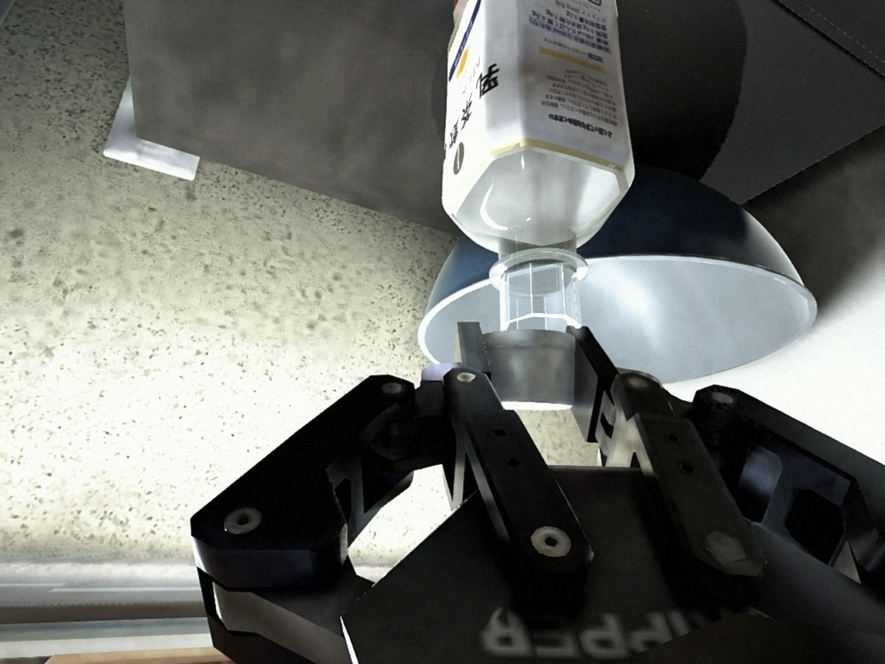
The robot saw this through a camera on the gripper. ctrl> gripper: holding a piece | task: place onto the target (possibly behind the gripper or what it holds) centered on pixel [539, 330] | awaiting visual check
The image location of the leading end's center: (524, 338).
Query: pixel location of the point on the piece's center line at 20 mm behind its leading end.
(525, 401)

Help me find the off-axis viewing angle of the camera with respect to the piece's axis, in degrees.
79°

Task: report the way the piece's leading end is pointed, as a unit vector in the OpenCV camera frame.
[0.03, -0.98, 0.20]

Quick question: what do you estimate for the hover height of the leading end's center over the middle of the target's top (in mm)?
4.0 mm

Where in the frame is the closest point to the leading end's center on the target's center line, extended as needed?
(540, 341)

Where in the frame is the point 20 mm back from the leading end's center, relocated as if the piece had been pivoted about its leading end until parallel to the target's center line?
(526, 399)

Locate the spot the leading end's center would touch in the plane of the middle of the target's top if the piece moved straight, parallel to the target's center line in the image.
(524, 327)

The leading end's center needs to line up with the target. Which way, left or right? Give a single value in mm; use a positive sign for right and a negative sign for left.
4.9

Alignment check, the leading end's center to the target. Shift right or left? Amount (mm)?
right, 4.9 mm

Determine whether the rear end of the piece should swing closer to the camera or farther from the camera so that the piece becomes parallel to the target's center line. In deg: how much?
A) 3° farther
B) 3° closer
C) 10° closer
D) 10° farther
C

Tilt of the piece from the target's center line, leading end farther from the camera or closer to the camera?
closer

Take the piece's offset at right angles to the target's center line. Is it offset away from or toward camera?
Toward
